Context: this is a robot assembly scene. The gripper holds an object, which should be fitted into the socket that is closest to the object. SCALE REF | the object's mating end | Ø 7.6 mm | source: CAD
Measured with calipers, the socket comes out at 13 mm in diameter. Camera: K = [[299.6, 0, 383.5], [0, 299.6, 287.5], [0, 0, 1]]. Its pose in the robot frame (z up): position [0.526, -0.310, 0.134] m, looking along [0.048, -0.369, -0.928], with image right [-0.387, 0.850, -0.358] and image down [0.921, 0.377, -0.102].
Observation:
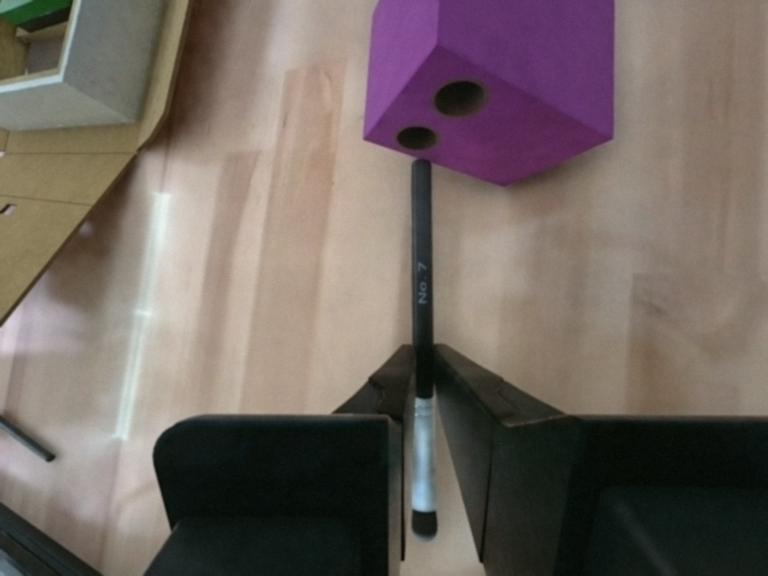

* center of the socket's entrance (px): [416, 138]
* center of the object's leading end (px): [421, 159]
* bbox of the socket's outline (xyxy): [397, 126, 436, 149]
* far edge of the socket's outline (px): [416, 149]
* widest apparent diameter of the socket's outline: 40 px
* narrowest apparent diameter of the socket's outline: 23 px
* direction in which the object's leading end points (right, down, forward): [-0.02, -1.00, -0.07]
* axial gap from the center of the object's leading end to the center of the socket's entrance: 5 mm
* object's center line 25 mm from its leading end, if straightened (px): [416, 232]
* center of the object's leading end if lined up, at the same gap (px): [415, 154]
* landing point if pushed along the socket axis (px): [421, 143]
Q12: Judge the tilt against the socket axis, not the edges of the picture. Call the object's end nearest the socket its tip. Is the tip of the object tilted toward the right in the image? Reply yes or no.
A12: no
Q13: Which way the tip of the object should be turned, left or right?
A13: It should be turned to the right.
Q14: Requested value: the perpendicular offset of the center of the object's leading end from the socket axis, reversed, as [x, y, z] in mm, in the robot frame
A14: [0.3, -0.9, 3.2]
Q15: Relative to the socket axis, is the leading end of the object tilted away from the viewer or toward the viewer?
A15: toward
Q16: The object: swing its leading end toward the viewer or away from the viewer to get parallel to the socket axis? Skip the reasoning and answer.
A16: away
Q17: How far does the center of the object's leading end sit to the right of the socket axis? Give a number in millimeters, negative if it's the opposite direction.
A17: 2
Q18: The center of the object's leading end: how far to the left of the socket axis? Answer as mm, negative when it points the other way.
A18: -2
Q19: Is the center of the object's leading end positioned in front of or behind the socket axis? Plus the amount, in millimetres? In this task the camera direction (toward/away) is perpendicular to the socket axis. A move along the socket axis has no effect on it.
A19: 3 mm behind
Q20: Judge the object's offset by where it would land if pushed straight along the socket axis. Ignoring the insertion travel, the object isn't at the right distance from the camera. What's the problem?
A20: It's too far from the camera.
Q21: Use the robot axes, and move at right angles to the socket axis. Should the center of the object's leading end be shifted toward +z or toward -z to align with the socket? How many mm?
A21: 3 mm +z
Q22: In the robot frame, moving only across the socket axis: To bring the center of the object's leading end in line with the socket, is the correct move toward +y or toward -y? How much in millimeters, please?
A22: 1 mm -y
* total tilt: 10°
